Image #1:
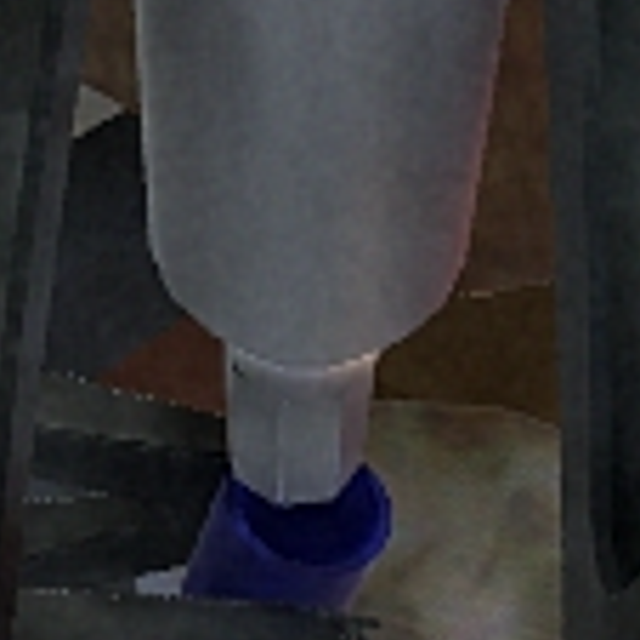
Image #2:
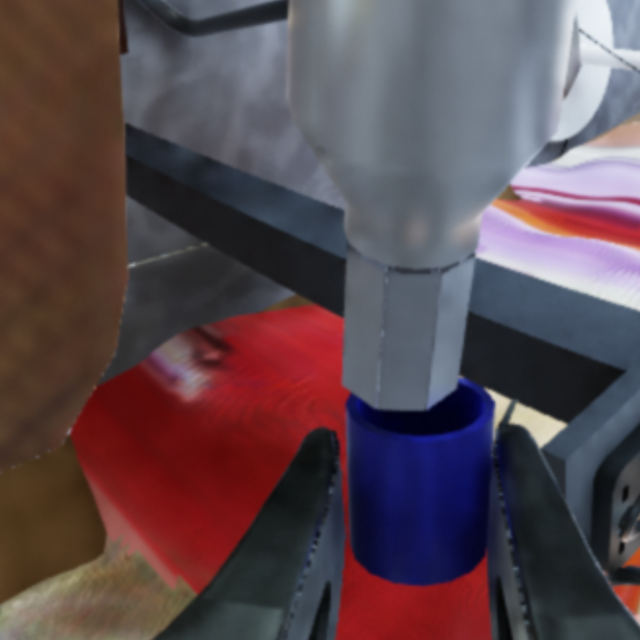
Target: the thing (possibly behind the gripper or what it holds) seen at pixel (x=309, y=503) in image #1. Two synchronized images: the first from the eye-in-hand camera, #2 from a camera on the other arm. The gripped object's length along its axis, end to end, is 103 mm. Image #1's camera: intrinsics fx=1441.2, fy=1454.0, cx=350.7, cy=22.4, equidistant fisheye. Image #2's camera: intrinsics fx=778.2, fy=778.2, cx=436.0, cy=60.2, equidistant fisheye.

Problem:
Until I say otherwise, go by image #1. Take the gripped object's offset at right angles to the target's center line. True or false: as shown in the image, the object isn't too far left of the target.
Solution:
False
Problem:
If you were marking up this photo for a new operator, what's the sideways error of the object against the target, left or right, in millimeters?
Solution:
Left, 4 mm
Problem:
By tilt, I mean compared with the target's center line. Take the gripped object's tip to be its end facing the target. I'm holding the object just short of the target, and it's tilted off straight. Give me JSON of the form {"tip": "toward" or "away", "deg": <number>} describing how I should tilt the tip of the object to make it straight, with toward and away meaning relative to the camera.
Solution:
{"tip": "toward", "deg": 10}
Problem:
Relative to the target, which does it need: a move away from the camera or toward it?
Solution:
toward
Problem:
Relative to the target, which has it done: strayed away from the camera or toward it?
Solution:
away
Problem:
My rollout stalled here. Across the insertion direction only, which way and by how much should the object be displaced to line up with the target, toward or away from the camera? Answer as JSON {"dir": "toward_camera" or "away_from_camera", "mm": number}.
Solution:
{"dir": "toward_camera", "mm": 1}
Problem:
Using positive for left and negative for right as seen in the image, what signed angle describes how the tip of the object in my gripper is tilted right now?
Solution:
-12°
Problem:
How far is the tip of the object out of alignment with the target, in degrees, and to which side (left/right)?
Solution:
12 degrees, right
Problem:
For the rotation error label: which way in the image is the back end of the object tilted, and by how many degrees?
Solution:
Left, 12°
